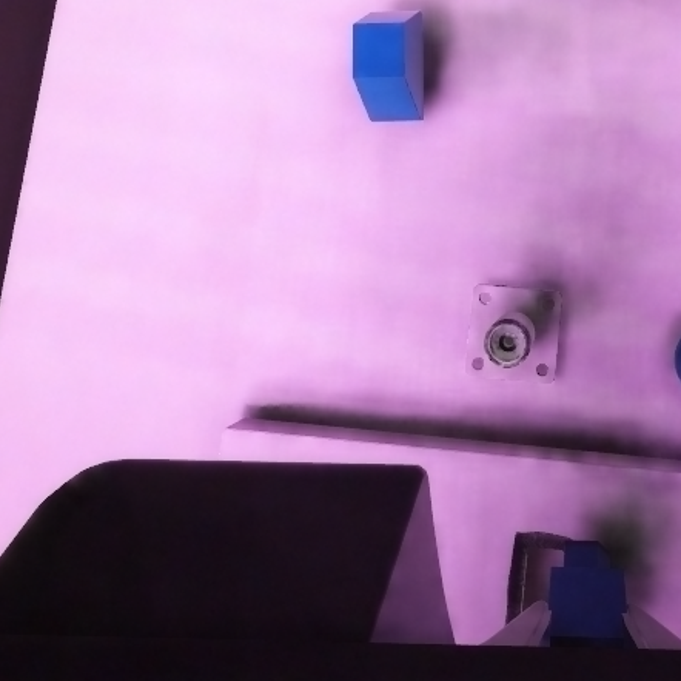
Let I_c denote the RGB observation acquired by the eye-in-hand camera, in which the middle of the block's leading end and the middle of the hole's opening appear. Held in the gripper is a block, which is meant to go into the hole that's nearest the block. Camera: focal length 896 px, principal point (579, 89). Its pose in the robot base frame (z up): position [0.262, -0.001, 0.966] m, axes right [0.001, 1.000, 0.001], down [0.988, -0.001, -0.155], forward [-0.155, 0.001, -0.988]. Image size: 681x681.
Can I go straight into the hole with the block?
No. Tilt the block's tail end 15° toward the camera, pivoting on its leading end. Turn it 4° clockwise, as seen from its tail end. Shift the block 6.5 mm left and 4.6 mm away from the camera. Then guide it straight in.
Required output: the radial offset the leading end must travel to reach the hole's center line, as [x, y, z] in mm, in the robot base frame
[4.4, -6.6, 0.0]
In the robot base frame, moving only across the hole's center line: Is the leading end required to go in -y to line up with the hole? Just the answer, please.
yes
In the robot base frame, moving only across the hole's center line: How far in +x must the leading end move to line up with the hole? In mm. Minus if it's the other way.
4.4
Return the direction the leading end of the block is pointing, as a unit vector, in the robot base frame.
[-0.26, 0.01, -0.97]
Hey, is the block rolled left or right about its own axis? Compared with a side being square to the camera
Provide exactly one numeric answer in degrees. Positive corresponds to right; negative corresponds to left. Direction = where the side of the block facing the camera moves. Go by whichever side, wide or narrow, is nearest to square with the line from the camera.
1
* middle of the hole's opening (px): (548, 603)
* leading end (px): (586, 585)
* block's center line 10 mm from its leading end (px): (585, 625)
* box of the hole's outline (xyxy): [517, 546, 578, 658]
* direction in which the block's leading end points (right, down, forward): [0.01, -0.10, 0.99]
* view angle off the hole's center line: 21°
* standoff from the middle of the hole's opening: 3.9 mm
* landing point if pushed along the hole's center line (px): (585, 576)
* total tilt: 15°
